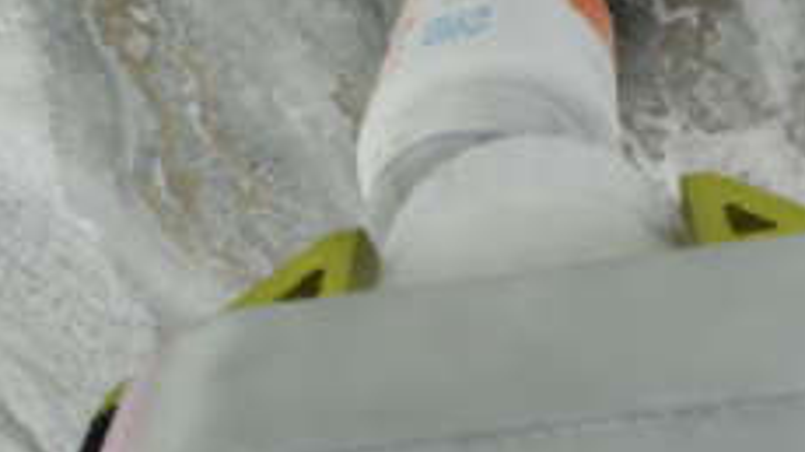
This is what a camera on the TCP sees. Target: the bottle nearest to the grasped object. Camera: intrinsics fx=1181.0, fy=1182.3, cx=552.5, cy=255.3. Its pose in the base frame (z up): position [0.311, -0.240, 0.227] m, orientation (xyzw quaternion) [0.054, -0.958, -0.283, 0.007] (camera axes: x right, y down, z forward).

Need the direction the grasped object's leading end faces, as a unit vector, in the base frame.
[0.03, 0.13, -0.99]
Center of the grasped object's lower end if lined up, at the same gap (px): [471, 308]
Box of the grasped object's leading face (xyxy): [381, 134, 691, 410]
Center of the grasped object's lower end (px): [536, 280]

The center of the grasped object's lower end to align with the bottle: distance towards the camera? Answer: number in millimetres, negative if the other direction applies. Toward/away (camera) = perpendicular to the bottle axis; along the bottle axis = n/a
-5.6

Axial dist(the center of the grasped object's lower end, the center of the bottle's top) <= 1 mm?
No

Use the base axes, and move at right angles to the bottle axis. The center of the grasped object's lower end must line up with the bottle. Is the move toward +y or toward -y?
+y
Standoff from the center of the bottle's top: 18.3 mm
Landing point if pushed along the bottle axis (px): [540, 210]

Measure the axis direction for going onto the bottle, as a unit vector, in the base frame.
[0.00, 0.00, -1.00]
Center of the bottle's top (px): [480, 237]

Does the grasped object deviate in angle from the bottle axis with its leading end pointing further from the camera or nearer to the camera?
Further

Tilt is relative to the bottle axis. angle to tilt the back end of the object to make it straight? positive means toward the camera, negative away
-7°
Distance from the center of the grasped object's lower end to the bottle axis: 10.1 mm
